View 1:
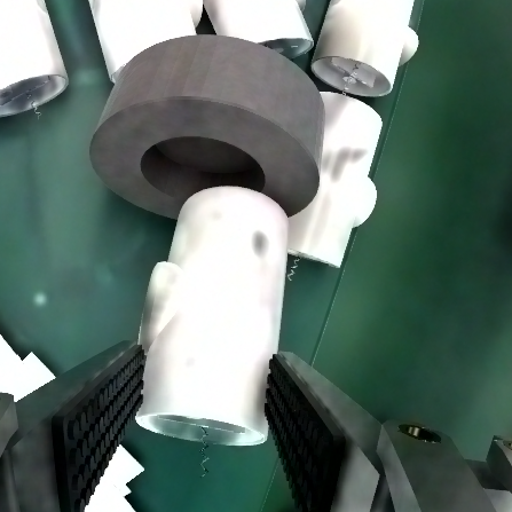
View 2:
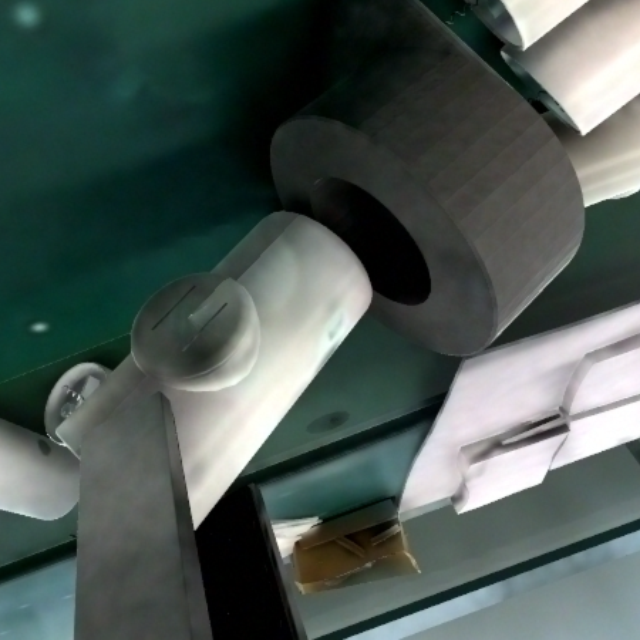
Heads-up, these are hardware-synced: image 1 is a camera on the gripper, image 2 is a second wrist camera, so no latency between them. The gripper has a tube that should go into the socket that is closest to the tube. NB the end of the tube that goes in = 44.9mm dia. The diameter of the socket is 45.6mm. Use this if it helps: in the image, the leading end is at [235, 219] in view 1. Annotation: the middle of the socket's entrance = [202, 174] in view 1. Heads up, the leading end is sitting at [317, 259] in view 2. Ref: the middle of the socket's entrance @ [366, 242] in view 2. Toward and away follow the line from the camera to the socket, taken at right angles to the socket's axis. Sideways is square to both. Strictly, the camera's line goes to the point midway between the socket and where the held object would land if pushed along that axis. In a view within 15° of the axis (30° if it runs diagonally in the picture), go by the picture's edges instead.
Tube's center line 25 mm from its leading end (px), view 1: [227, 265]
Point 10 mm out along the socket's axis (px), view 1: [197, 195]
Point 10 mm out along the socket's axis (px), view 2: [341, 264]
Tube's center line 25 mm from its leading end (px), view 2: [271, 312]
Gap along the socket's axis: 0.4 cm
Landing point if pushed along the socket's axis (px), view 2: [327, 251]
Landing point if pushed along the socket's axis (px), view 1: [236, 210]
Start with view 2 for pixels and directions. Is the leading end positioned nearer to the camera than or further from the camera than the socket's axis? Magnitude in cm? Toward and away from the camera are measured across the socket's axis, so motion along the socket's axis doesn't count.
2.7 cm further
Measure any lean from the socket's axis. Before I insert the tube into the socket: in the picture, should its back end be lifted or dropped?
Lifted
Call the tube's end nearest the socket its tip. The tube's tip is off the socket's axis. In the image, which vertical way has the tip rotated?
Up
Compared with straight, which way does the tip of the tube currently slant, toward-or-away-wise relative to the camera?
Away from the camera
